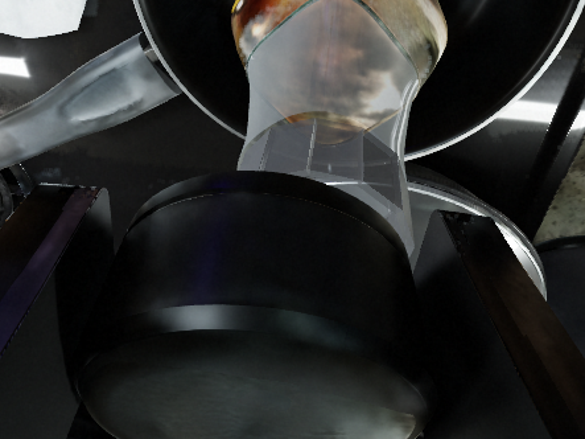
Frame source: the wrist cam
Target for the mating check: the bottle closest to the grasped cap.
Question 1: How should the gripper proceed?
Tilt the grasped cap's rear end 6 degrees left, pivoting on its leading end. Shift the grasped cap 7 mm right and 10 mm farther from the camera. Then guide it straight on.
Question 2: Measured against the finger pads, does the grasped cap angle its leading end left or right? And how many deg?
Right, 2 degrees
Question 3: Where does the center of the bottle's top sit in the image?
[314, 242]
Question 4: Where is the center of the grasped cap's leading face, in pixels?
[269, 266]
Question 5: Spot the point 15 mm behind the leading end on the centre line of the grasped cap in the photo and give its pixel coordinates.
[260, 377]
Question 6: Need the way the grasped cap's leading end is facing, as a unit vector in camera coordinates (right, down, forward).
[0.03, -0.58, 0.81]
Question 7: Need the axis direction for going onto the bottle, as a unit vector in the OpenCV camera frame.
[0.14, -0.58, 0.80]
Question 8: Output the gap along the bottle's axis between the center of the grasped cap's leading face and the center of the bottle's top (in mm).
14 mm
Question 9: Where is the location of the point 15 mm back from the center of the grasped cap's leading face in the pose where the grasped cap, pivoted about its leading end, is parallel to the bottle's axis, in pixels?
[246, 376]
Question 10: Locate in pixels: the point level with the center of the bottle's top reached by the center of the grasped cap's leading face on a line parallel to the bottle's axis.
[283, 198]
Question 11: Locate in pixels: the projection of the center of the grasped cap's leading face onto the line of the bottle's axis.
[306, 312]
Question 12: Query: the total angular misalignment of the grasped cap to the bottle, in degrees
6 degrees
